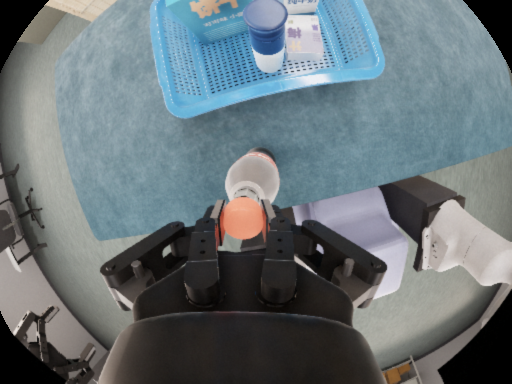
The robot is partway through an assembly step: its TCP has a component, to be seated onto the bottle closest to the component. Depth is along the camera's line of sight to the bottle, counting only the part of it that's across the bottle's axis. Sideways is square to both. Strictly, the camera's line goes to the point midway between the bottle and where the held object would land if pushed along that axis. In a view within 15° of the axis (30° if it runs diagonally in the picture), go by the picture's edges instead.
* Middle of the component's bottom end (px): [243, 212]
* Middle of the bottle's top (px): [243, 207]
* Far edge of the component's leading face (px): [237, 225]
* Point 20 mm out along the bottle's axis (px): [239, 218]
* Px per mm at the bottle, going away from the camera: 1.1
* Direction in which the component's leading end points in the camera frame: [-0.07, -0.50, 0.86]
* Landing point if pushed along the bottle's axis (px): [244, 209]
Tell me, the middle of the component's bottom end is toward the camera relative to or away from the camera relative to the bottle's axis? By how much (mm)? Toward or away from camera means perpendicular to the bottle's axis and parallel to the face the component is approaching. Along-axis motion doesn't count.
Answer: 1.5 mm away
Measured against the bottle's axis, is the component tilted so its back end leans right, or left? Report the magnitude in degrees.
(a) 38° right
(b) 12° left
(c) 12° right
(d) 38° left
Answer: c
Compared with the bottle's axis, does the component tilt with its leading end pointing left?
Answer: Yes
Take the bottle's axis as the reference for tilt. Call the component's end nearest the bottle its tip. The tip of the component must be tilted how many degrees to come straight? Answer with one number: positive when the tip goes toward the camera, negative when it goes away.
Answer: -8°
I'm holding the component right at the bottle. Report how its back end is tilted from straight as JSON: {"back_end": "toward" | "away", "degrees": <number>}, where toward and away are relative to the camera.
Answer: {"back_end": "away", "degrees": 8}
